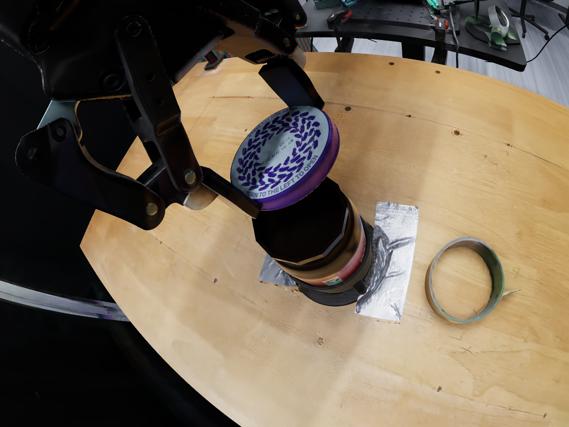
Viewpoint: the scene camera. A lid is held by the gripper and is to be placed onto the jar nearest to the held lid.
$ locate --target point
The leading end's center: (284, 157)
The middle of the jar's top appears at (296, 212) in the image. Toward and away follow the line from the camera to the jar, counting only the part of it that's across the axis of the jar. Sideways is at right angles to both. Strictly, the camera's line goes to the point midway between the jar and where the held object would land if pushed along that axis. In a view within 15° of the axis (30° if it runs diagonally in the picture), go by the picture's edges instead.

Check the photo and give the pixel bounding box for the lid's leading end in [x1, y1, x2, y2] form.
[238, 114, 340, 211]
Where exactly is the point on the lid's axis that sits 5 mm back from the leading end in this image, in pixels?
(279, 152)
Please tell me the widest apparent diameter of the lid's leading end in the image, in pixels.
119
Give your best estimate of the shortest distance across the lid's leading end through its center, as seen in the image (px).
75
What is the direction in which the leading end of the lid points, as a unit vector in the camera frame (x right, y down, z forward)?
[0.54, 0.43, 0.73]
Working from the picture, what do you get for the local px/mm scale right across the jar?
1.7
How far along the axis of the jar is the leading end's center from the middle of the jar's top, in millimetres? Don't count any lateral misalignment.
26 mm
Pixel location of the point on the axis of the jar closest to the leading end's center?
(280, 194)
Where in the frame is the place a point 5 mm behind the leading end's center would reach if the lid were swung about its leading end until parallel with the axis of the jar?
(281, 152)
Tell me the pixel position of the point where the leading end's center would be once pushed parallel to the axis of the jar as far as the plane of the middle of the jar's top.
(298, 179)
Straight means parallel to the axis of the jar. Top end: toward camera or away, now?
away
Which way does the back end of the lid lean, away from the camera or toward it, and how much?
Away from the camera, 11 degrees.
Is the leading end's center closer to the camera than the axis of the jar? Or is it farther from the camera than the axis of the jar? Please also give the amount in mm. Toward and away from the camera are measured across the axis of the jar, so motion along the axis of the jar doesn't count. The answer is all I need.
19 mm farther
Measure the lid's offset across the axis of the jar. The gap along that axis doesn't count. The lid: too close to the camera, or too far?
Too far
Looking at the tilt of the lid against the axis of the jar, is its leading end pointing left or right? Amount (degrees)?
7° right
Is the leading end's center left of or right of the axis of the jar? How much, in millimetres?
13 mm right
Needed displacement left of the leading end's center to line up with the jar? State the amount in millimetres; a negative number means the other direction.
13
